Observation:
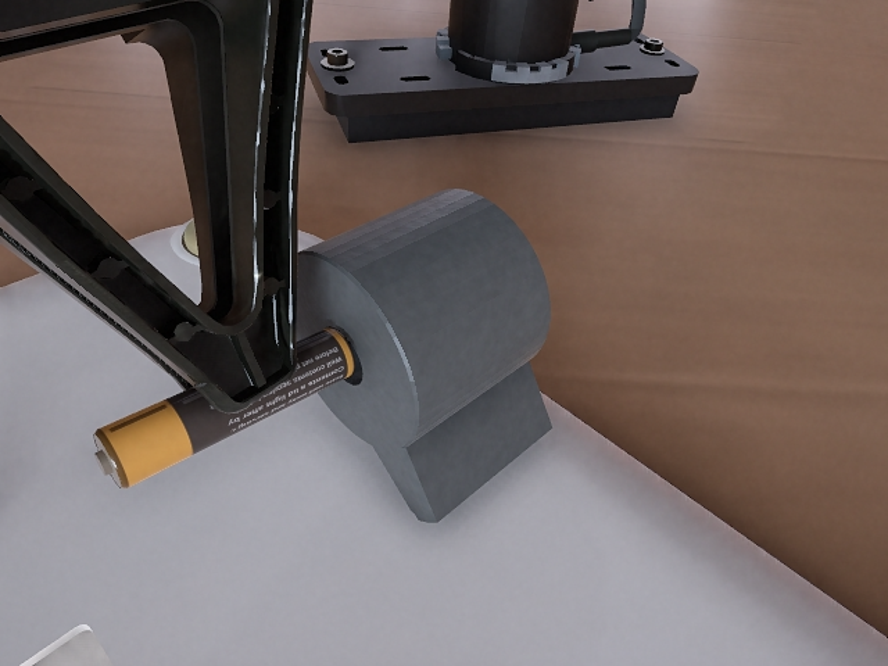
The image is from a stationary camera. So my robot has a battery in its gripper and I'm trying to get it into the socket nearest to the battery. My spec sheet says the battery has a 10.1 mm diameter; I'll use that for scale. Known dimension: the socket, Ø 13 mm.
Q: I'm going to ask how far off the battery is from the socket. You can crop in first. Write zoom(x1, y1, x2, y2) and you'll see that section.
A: zoom(180, 220, 440, 480)
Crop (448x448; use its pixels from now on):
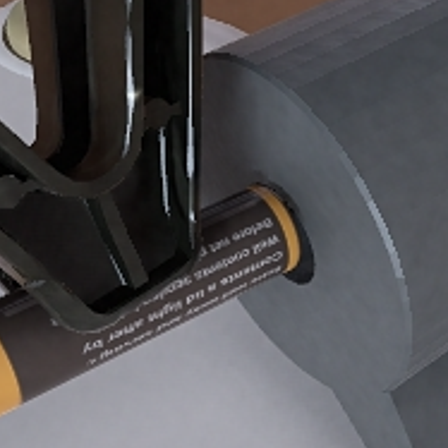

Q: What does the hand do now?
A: Swing the battery's tail end 3 deg down in the image, pivoting on its leading end. Shift the battery 1.0 mm down in the image and 3.4 mm farther from the camera. Then push it straight in.
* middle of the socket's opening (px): (279, 234)
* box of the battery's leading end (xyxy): [251, 182, 305, 266]
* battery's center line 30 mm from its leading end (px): (21, 345)
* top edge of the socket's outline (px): (250, 184)
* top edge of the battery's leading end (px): (257, 183)
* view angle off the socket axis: 65 deg
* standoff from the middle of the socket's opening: 1.1 mm
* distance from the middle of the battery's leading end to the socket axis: 3.5 mm
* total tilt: 4 deg
